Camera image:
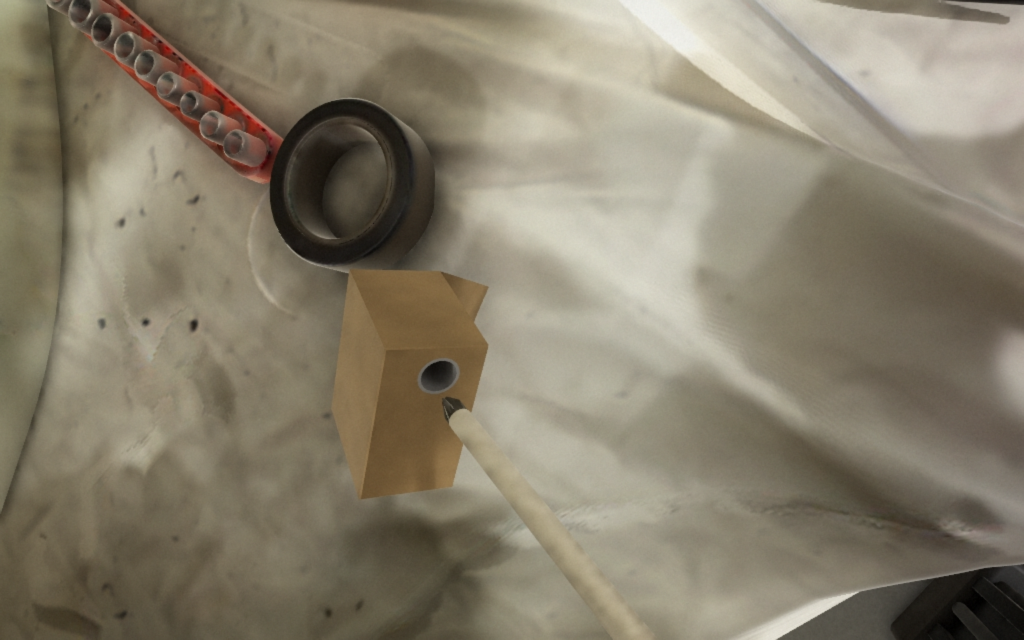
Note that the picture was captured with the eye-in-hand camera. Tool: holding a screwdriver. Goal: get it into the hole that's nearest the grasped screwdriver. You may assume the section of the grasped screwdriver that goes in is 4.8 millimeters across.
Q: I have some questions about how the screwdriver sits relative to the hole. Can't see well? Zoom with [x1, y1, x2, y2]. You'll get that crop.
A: [300, 260, 580, 540]
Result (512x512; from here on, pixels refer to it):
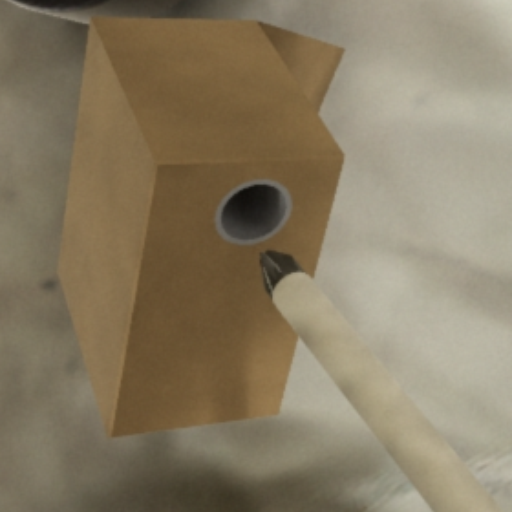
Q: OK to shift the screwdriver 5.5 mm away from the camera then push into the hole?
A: No. Swing the screwdriver's back end 8° left, pivoting on its leading end. Then make that move, and push it straight in.
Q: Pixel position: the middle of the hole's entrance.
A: (254, 212)
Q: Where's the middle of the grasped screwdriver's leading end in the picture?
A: (264, 255)
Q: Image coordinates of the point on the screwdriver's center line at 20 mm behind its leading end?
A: (351, 364)
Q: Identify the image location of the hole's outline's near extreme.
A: (242, 189)
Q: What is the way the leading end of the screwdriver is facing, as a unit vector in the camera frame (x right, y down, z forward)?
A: [-0.51, -0.46, 0.73]
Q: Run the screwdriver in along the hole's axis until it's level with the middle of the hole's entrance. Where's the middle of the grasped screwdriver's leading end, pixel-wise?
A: (229, 186)
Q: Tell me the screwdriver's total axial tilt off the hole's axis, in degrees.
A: 8°
